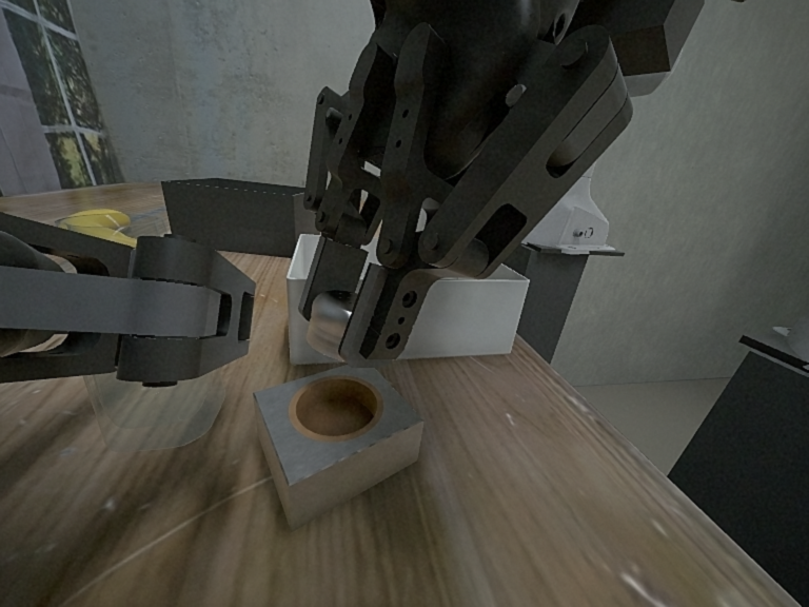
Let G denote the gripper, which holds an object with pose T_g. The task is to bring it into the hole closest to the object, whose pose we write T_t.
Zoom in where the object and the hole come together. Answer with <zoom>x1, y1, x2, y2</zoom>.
<zoom>240, 290, 410, 460</zoom>
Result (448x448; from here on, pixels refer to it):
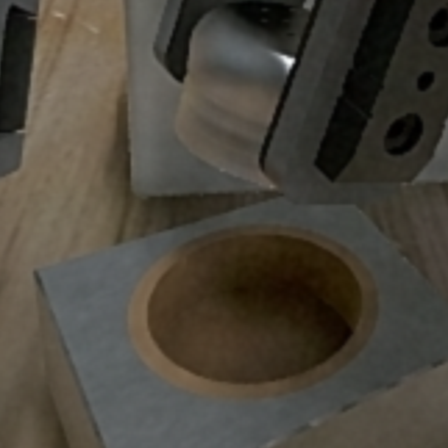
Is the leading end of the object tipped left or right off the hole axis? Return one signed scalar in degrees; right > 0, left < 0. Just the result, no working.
-12.8
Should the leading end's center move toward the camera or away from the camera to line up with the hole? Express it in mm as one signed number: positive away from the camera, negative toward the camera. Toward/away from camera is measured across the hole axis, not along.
-7.6
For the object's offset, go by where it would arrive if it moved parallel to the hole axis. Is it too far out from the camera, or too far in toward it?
Too far out from the camera, 7.6 mm.
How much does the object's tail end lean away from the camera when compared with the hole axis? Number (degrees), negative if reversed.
7.7
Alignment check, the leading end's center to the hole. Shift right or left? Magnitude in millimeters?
left, 2.8 mm
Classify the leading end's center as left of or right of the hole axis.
right
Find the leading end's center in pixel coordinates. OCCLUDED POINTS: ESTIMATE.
(278, 141)
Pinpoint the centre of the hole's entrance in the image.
(257, 300)
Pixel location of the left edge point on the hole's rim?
(147, 304)
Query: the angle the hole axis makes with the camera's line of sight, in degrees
47.5°
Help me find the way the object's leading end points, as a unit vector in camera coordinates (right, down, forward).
[-0.29, 0.93, 0.23]
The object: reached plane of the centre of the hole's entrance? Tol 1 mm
no
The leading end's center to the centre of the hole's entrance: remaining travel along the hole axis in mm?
26.8 mm
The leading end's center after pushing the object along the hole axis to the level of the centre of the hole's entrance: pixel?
(274, 269)
